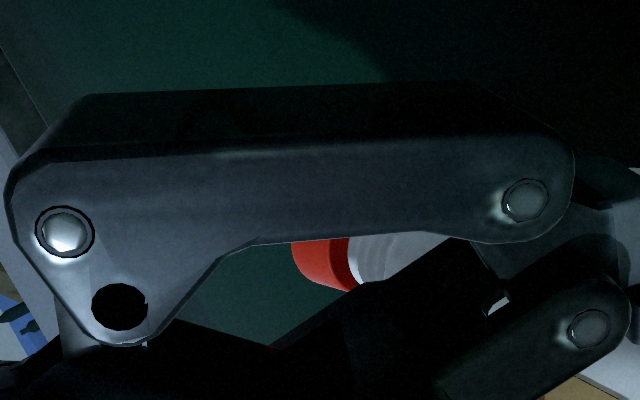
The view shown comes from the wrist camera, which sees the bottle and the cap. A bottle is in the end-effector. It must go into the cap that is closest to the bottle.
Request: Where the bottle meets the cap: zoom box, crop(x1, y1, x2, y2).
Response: crop(180, 80, 420, 320)
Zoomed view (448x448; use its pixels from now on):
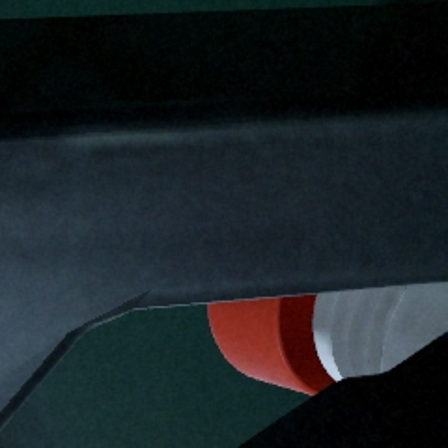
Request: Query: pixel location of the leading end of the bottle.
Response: [373, 305]
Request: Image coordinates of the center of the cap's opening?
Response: [344, 308]
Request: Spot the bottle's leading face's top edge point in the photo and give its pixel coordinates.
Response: [396, 226]
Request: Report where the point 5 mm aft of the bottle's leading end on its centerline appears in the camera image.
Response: [396, 315]
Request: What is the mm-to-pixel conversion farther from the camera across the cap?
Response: 4.5
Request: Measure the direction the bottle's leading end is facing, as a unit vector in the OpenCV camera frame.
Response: [-0.56, -0.21, 0.80]
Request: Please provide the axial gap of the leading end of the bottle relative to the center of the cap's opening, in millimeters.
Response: 15.3
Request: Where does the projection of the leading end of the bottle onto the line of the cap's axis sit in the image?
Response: [415, 321]
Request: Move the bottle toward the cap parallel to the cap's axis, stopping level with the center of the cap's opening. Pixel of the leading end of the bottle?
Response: [303, 292]
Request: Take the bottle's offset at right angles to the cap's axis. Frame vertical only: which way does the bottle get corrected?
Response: Toward the bottom
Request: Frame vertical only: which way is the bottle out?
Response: Toward the top
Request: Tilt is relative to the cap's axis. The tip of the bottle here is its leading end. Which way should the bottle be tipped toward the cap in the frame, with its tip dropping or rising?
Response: dropping
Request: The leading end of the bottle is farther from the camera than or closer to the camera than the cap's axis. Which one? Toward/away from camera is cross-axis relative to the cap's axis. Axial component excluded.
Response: Closer
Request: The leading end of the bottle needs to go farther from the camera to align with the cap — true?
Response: Yes
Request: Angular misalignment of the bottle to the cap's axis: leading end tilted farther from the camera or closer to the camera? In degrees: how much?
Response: 3.6 deg farther
